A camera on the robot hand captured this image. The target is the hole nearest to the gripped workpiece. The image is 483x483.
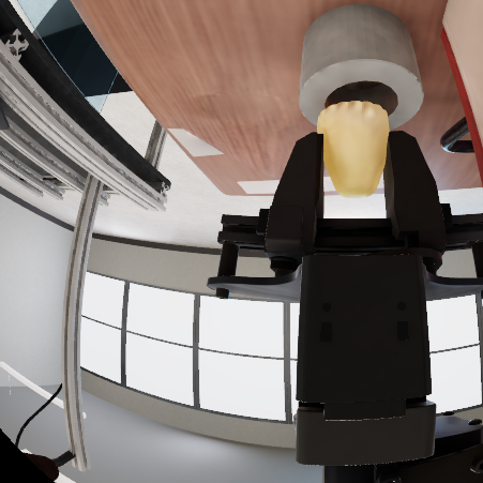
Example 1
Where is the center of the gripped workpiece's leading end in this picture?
[353, 116]
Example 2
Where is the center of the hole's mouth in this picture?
[361, 104]
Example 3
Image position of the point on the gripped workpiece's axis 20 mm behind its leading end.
[354, 158]
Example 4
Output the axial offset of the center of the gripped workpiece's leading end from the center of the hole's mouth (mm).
4
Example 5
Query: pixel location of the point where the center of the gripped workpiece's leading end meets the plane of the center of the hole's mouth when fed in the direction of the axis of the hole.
[352, 109]
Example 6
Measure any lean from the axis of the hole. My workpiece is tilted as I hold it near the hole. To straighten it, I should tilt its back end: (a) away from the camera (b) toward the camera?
b
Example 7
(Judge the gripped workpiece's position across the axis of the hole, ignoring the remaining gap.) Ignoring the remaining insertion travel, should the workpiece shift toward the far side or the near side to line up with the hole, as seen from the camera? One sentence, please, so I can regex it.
It should shift toward the near side.
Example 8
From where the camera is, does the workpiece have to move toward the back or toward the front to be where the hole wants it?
front
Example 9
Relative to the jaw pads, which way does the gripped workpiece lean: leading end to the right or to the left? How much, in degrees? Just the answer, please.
1° left
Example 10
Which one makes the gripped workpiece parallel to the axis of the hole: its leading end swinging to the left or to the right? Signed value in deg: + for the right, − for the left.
-1
